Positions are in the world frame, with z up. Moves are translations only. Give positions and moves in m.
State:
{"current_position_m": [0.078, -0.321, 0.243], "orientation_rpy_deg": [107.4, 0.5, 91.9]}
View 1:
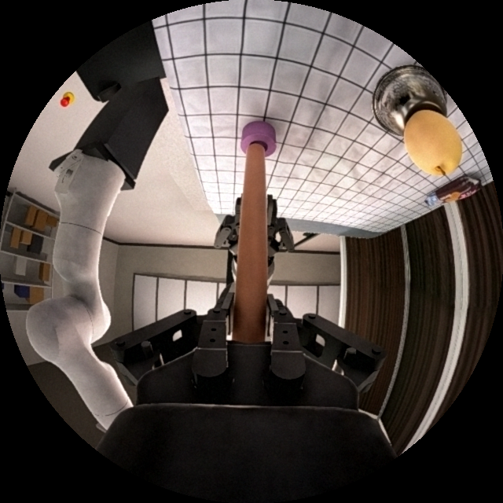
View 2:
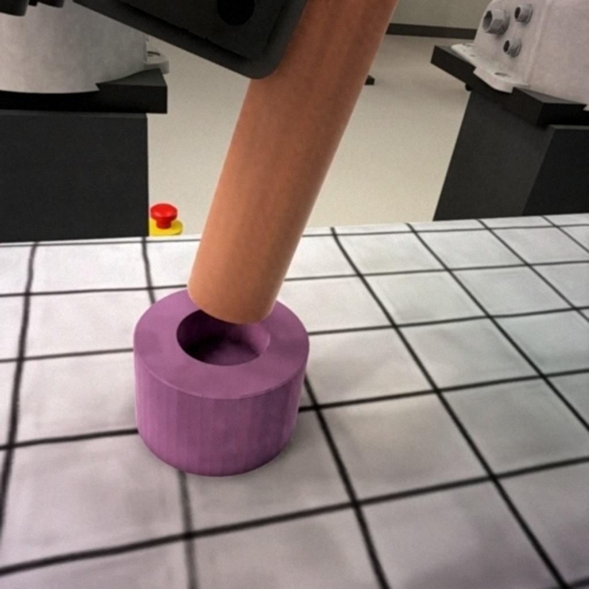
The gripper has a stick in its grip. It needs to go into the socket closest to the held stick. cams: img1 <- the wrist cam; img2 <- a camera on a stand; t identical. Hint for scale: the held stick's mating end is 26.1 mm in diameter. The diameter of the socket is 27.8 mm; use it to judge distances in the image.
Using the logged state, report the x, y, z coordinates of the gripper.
[0.078, -0.321, 0.243]
